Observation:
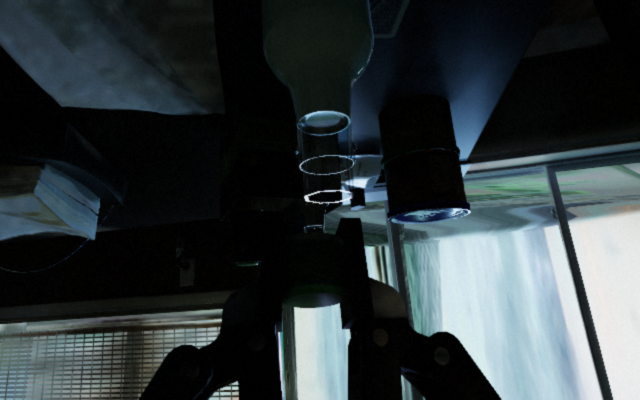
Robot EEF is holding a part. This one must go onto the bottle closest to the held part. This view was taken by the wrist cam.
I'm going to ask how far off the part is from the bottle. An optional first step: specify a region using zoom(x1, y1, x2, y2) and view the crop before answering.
zoom(200, 130, 400, 330)
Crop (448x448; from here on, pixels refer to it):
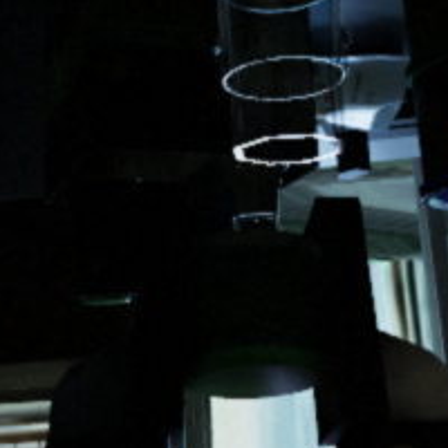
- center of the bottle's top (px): [289, 150]
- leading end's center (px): [250, 259]
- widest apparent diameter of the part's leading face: 152 px
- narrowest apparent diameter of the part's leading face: 59 px
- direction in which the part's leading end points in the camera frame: [-0.06, -0.86, 0.50]
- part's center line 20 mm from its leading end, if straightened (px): [257, 382]
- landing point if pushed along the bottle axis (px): [243, 153]
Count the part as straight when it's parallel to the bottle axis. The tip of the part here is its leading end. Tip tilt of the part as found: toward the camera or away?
As found, the tip is tilted 16.0° away from the camera.
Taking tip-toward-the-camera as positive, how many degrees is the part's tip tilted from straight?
-16.0 degrees
